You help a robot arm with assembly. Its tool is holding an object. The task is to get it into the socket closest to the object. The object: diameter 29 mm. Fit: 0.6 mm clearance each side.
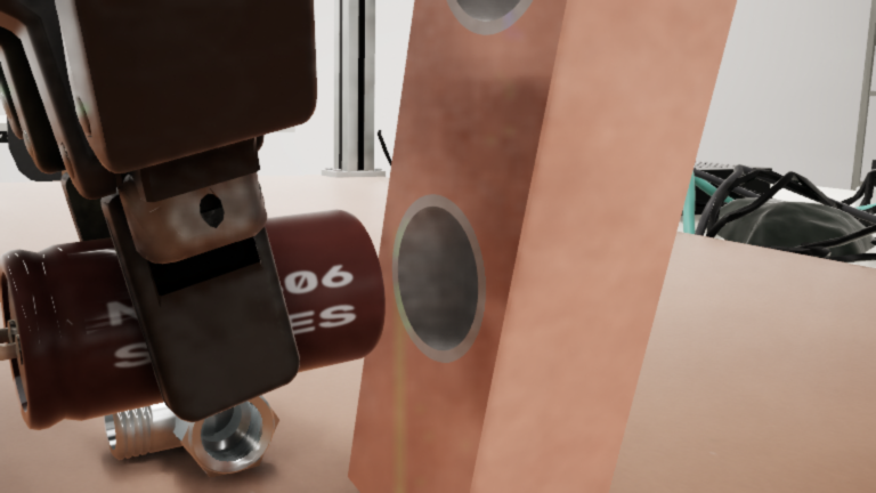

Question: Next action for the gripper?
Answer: Tilt the object's back end 4° toward the top of the picture and 3° to the near side, pivoting on its leading end. Shift the object 1 mm toward the bottom of the picture and 3 mm to the far side. Then slide it straight in.
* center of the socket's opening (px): (435, 278)
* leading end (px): (352, 282)
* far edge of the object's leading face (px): (323, 285)
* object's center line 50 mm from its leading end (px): (79, 330)
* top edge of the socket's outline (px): (427, 206)
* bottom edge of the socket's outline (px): (442, 350)
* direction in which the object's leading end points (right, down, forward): [0.85, -0.14, 0.51]
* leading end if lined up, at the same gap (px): (346, 287)
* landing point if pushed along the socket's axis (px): (442, 273)
